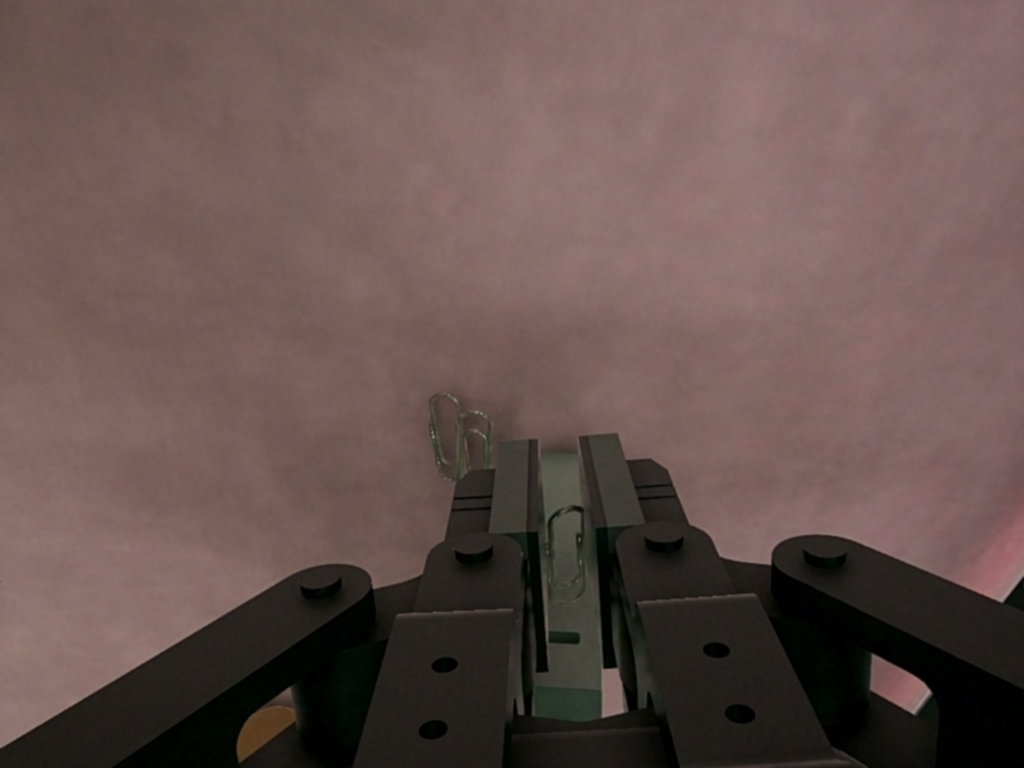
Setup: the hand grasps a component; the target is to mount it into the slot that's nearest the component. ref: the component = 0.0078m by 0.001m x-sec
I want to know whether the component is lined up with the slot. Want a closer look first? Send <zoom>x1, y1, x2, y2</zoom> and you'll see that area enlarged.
<zoom>440, 440, 670, 670</zoom>
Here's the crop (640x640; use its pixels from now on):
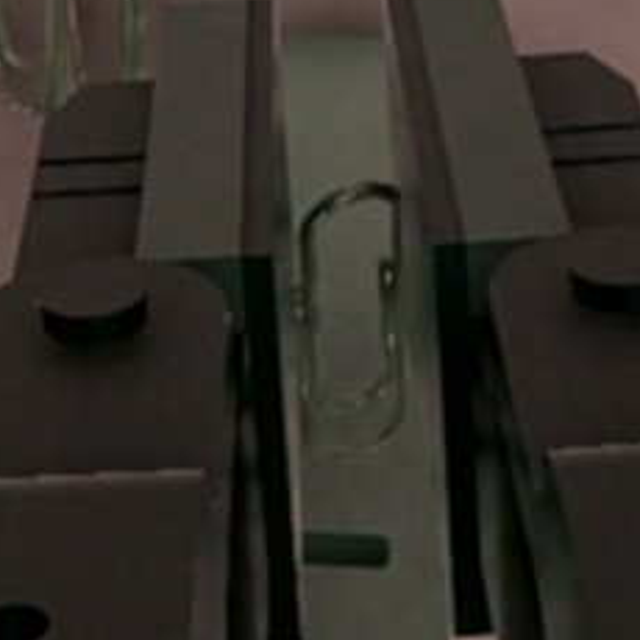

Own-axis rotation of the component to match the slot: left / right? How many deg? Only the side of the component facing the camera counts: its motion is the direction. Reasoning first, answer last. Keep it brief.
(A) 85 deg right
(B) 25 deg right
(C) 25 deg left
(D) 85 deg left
Across its leading end, its midline runs from [315, 470] to [400, 439]
Matched to the slot, that would run from [312, 453] to [404, 457]
So it's rolled about 25° right
Final answer: C

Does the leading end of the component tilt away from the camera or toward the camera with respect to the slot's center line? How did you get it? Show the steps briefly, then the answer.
Leading end at [358, 455]
20 mm back along its center line: [348, 275]
If it were straight, that would be at [353, 261]
The difference has a component of 14.3 px toward the camera
At about 12.88 px/mm, that's 14.3 / 12.88 = 1.1 mm
Its rear end leans asin(1.1 / 20) = 3° that way, so its leading end points away from the camera
Final answer: Away

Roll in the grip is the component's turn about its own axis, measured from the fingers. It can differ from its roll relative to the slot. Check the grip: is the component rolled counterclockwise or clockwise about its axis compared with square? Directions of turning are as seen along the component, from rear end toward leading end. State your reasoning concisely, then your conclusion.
Across its leading end, its midline runs from [315, 470] to [400, 439]
Square in the fingers, that would run from [312, 457] to [404, 452]
So it's rolled about 19° counterclockwise
Final answer: Counterclockwise

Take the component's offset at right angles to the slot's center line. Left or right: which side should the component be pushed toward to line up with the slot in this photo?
left
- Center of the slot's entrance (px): [322, 549]
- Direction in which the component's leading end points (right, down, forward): [0.07, 0.71, 0.70]
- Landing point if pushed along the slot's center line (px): [360, 544]
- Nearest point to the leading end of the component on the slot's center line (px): [318, 460]
